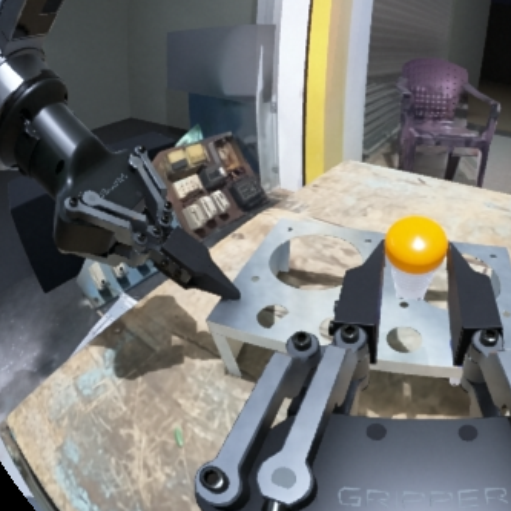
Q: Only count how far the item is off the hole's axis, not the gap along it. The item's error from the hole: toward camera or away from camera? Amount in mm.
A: Away from camera, 4.0 mm.
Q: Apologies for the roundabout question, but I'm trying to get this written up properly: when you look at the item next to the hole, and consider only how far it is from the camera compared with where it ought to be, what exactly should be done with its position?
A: Move it closer to the camera
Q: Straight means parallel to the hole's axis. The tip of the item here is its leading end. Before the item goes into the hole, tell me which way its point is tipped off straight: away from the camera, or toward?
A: Away
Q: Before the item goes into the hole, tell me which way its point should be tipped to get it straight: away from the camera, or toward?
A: Toward
